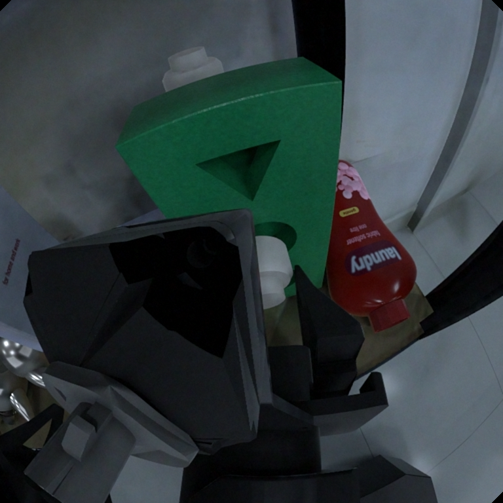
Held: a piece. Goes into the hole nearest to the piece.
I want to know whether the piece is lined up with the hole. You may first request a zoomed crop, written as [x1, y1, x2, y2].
[170, 180, 310, 320]
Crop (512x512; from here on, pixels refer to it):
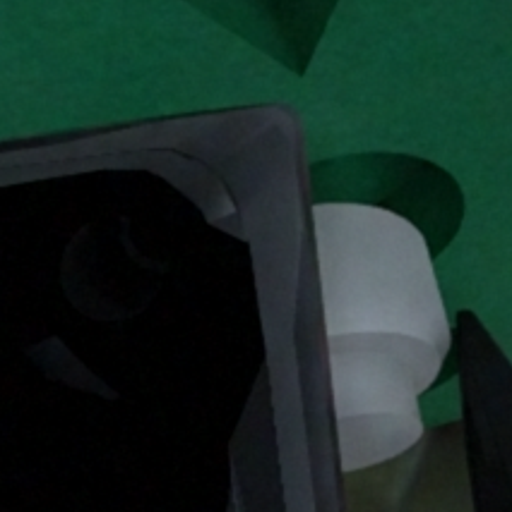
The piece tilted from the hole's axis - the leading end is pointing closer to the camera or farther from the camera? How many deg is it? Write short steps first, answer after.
If it were straight, the piece would be seen about 60° from end-on
It's seen about 60° from end-on
Its tail end leans 60 - 60 = 0°
Answer: 0°
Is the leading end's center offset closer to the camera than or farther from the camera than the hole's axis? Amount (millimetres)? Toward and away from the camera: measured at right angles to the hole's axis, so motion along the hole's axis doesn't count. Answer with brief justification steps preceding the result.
Leading end at [309, 279], hole at [348, 234]
Gap along the axis ≈ 6.7 mm
Pushed straight in, it lands at [302, 250]
Its miss has a component of 4.2 px farther from the camera
Scale that way ≈ 2.84 px/mm
Offset = 4.2 / 2.84 = 1.5 mm
Answer: Farther, 1.5 mm
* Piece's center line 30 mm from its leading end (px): [342, 428]
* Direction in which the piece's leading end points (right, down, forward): [-0.18, -0.83, 0.53]
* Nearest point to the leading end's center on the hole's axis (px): [356, 263]
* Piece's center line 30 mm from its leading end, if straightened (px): [344, 428]
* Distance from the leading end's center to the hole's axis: 9.1 mm
